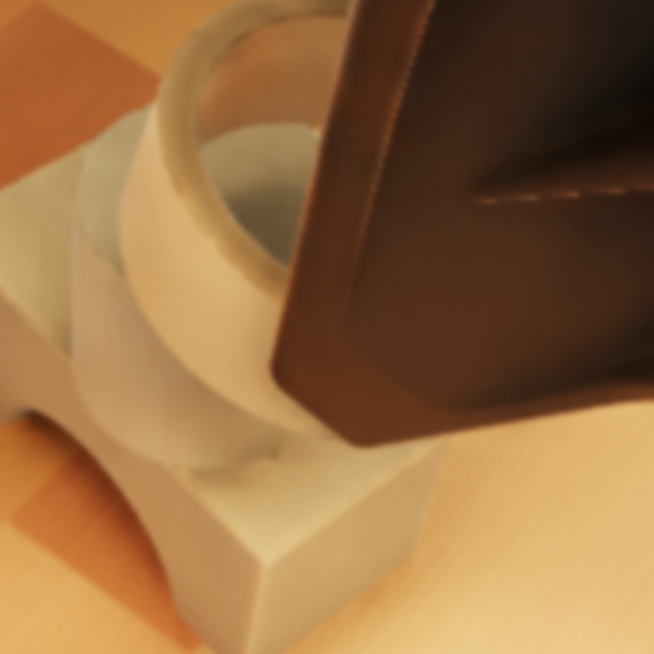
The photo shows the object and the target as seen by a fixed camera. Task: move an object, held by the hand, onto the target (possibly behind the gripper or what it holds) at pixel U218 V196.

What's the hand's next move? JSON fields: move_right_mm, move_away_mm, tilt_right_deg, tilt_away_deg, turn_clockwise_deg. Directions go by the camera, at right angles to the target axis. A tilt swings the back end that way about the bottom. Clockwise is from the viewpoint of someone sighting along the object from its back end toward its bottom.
{"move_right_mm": -11.6, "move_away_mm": 12.3, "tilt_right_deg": -11, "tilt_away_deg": 1, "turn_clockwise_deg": 0}

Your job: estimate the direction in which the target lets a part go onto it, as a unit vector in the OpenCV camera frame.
[-0.13, 0.57, 0.81]

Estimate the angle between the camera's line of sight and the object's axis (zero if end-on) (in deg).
42.0°

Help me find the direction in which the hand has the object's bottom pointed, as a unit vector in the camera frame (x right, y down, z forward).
[-0.32, 0.52, 0.79]

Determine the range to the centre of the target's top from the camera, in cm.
17.2 cm

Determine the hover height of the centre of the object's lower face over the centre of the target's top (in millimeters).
7 mm

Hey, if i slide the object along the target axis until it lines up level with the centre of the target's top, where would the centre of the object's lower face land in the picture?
(320, 307)

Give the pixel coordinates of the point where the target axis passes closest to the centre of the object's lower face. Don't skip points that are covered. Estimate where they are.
(223, 147)
